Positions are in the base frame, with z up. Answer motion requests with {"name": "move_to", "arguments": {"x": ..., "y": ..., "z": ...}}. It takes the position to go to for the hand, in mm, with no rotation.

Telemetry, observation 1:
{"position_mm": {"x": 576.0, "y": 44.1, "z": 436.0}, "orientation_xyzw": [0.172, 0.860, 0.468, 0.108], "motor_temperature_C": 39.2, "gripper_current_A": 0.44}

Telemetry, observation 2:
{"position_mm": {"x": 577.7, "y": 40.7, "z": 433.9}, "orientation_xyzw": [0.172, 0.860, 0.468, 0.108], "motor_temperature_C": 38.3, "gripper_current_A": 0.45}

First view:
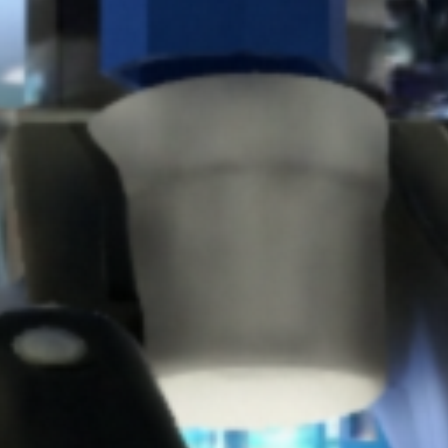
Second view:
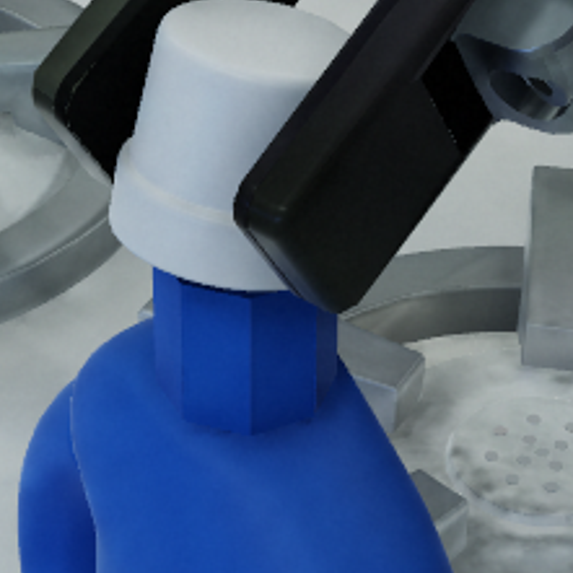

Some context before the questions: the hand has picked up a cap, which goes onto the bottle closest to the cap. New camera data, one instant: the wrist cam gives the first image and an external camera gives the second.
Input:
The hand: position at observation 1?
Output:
{"x": 576.0, "y": 44.1, "z": 436.0}
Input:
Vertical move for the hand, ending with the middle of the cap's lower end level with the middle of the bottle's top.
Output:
{"name": "move_to", "arguments": {"x": 577.7, "y": 40.7, "z": 429.8}}
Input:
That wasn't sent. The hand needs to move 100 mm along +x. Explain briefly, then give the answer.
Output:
Now at {"x": 577.7, "y": 40.7, "z": 433.9}
Move by {"x": 100.0, "y": 0.0, "z": 0.0}
x: 577.7 + 100.0 = 677.7
y: 40.7 + 0.0 = 40.7
z: 433.9 + 0.0 = 433.9
Final answer: {"name": "move_to", "arguments": {"x": 677.7, "y": 40.7, "z": 433.9}}
